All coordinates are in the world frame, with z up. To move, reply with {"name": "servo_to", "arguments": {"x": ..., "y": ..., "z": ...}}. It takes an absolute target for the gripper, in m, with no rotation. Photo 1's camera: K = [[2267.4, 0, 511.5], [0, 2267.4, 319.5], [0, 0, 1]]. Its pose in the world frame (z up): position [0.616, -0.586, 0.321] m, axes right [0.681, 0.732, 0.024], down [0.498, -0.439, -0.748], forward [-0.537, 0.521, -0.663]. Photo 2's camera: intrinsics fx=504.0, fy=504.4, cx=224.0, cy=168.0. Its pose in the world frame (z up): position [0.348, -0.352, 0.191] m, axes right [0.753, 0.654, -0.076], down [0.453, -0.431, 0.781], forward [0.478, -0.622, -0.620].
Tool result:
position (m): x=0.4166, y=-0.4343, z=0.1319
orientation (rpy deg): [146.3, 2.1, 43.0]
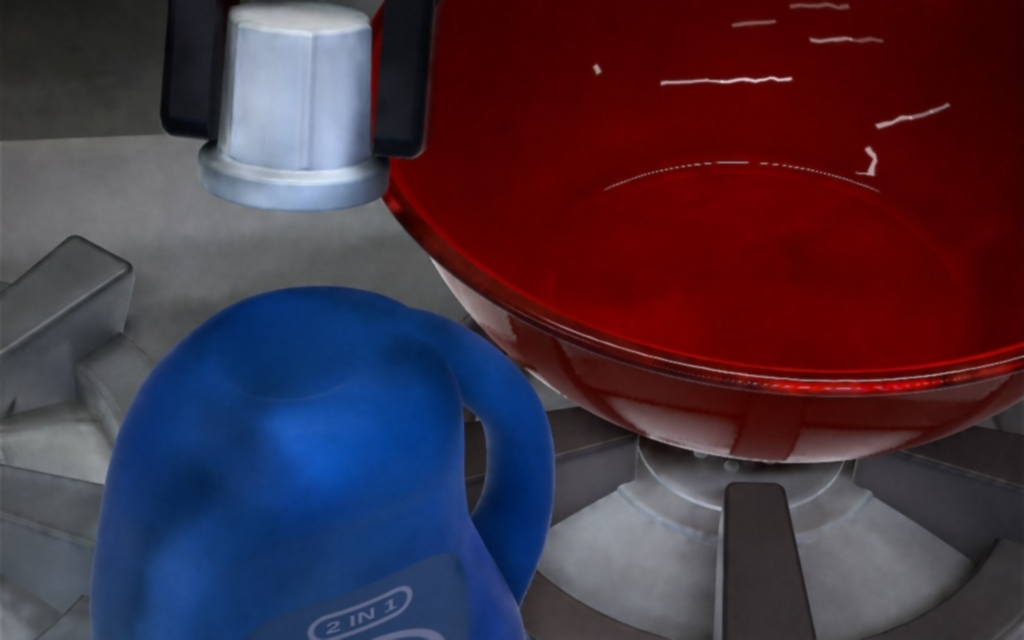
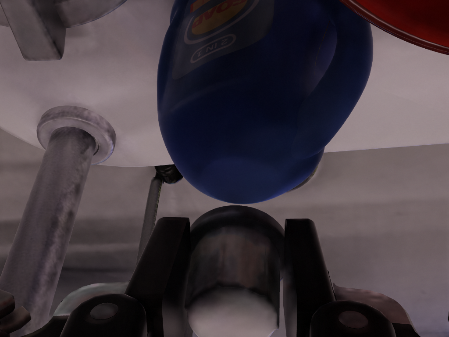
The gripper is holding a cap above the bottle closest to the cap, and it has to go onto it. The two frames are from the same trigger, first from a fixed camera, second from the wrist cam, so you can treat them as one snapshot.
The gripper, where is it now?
x=0.4166, y=-0.4343, z=0.1319
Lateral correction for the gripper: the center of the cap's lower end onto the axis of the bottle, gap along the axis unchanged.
{"name": "servo_to", "arguments": {"x": 0.4199, "y": -0.4385, "z": 0.1319}}
